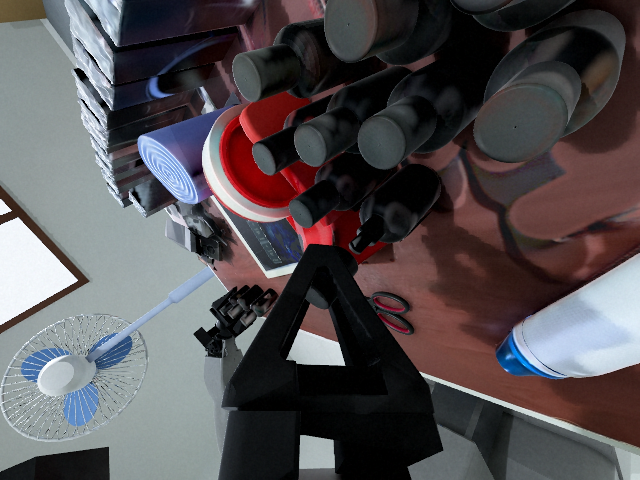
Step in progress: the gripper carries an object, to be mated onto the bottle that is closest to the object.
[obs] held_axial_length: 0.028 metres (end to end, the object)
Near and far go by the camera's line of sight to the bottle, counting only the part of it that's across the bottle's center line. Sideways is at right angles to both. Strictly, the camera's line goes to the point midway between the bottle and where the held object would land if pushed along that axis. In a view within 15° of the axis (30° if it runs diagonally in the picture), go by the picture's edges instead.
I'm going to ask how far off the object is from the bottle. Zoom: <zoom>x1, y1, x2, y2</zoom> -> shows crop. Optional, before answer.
<zoom>290, 210, 390, 310</zoom>
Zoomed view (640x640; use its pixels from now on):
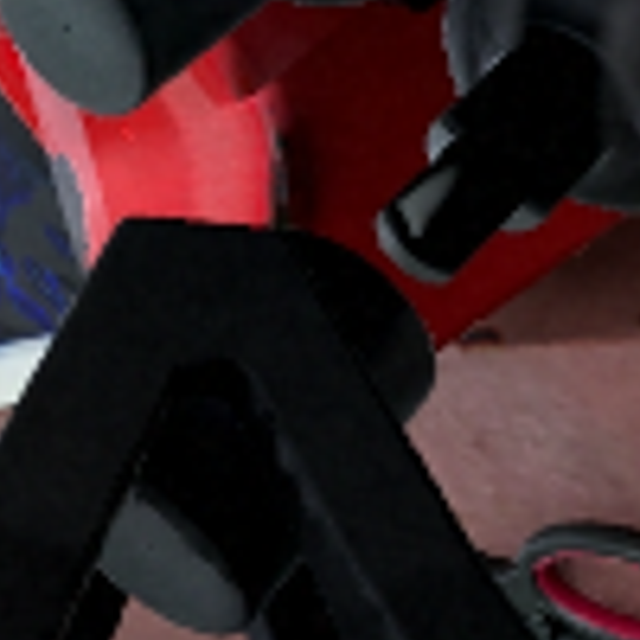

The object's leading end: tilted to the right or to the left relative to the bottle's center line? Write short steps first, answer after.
Leading end at (337, 319)
20 mm back along its center line: (204, 474)
If it were straight, that would be at (191, 465)
The difference has a component of 14.8 px to the right
At about 12.32 px/mm, that's 14.8 / 12.32 = 1.2 mm
Its rear end leans asin(1.2 / 20) = 3° that way, so its leading end points to the left
Answer: Left

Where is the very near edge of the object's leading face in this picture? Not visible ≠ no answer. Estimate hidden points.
(386, 270)

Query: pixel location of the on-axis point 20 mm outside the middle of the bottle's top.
(281, 379)

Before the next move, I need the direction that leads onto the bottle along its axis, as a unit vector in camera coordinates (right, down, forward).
[0.64, -0.56, 0.53]

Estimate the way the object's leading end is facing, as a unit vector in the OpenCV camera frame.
[0.59, -0.59, 0.55]

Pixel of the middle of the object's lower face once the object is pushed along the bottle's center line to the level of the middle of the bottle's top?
(412, 244)

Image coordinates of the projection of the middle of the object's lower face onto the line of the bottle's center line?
(340, 320)

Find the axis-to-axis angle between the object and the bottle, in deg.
4°
